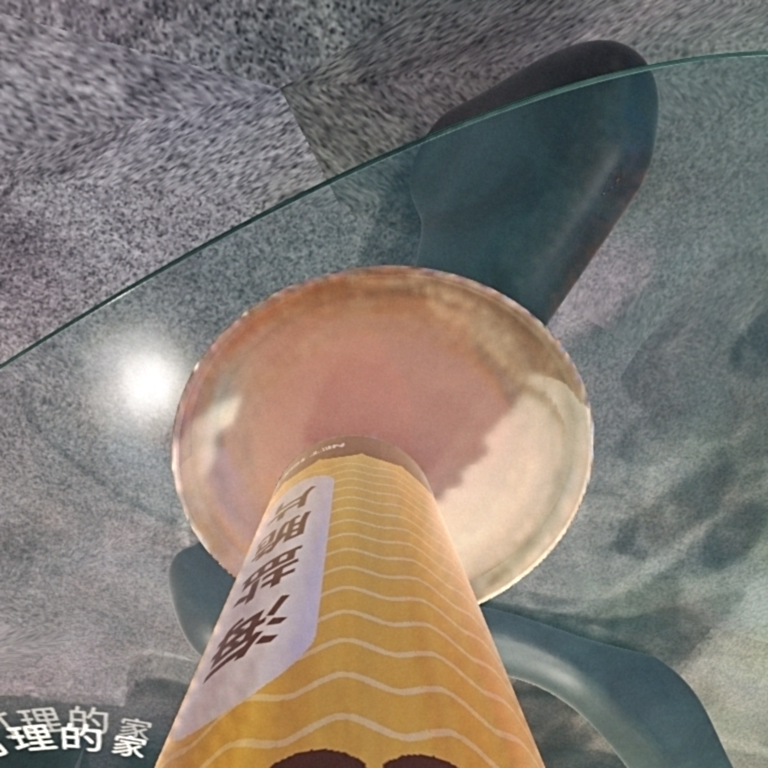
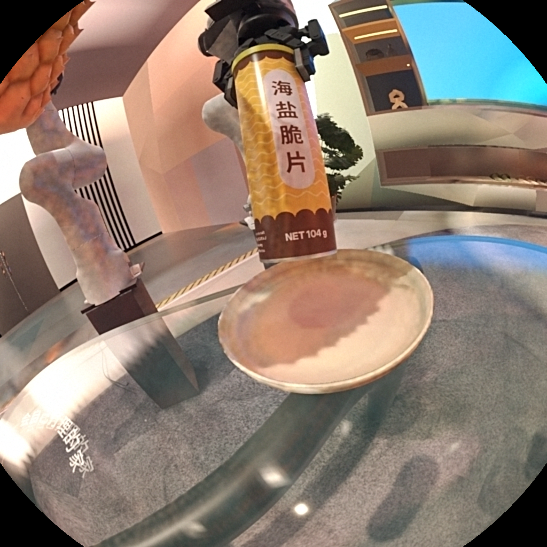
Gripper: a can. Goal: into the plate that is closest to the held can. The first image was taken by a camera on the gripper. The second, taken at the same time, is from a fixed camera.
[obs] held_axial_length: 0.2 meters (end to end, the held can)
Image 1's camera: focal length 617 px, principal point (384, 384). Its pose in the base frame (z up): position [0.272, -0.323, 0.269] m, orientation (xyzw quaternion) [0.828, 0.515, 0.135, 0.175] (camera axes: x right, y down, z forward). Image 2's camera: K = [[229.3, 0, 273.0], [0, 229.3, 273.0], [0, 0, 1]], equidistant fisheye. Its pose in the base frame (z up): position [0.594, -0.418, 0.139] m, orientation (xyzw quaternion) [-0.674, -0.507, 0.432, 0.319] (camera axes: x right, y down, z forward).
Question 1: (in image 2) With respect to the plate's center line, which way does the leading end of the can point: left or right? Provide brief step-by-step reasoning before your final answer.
Leading end at (298, 256)
50 mm back along its center line: (290, 198)
If it were straight, that would be at (284, 199)
The difference has a component of 5.5 px right
At about 1.21 px/mm, that's 5.5 / 1.21 = 4.5 mm
Its back end leans asin(4.5 / 50) = 5° that way, so its leading end points left
=> Left

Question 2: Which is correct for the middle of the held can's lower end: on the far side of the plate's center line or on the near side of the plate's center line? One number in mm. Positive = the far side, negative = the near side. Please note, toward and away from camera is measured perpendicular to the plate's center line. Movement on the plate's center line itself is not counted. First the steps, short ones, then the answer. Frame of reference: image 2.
Image 2: leading end at (298, 256), plate at (321, 293)
Image 1: leading end at (353, 515), plate at (385, 472)
Let g be the gap along the axis, d the offset away from image 2's camera, and s the offset to the right in image 2
s ≈ -13.2 mm
In image 2 it looks 35.1 mm out along the axis: 0.84 g + 0.54 d + 0.02 s = 35.1
In image 1 it looks 16.1 mm out along the axis: 0.56 g - 0.81 d - 0.18 s = 16.1
Solving: g = 36.7 mm, d = 8.4 mm
=> 8.4

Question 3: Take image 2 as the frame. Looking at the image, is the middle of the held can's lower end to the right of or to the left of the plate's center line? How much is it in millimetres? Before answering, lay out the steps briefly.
Leading end at (298, 256), plate at (321, 293)
Gap along the axis ≈ 36.8 mm
Pushed straight in, it lands at (306, 291)
Its miss has a component of 14.4 px left
Scale that way ≈ 1.09 px/mm
Offset = 14.4 / 1.09 = 13.2 mm
=> Left, 13.2 mm

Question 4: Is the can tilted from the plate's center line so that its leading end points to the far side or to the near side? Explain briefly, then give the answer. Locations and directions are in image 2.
If it were straight, the can would be seen about 68° from end-on
It's seen about 85° from end-on
Its back end leans 85 - 68 = 17° to the far side, so its leading end points to the near side
=> Near side
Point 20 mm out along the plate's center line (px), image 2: (318, 274)
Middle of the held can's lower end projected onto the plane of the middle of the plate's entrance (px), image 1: (353, 465)

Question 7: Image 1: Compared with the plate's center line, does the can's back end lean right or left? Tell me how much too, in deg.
Right, 1°

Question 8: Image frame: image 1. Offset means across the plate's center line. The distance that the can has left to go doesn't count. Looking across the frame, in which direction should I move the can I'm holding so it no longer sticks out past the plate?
To the right.

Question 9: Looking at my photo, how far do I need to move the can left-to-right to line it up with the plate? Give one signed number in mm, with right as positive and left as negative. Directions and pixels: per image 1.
+14.9 mm
